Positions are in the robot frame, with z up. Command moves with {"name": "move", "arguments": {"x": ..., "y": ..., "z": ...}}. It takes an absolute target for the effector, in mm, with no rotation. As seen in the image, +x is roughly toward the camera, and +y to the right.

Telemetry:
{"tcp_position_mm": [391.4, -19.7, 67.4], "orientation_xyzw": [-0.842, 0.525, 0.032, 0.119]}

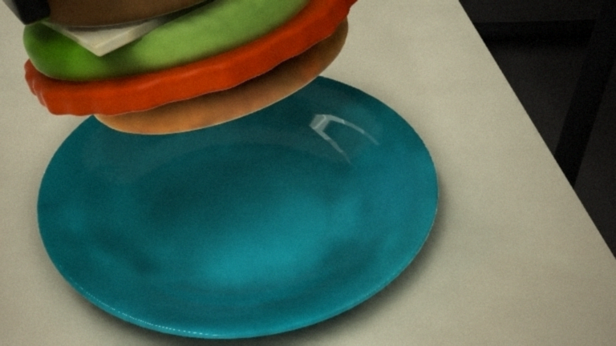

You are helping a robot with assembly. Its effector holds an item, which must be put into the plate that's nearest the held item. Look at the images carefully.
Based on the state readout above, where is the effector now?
[391.4, -19.7, 67.4]

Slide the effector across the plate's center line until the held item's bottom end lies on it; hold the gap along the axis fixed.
{"name": "move", "arguments": {"x": 390.5, "y": -18.7, "z": 67.4}}

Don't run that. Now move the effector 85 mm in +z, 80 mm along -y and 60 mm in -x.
{"name": "move", "arguments": {"x": 331.4, "y": -99.7, "z": 152.4}}
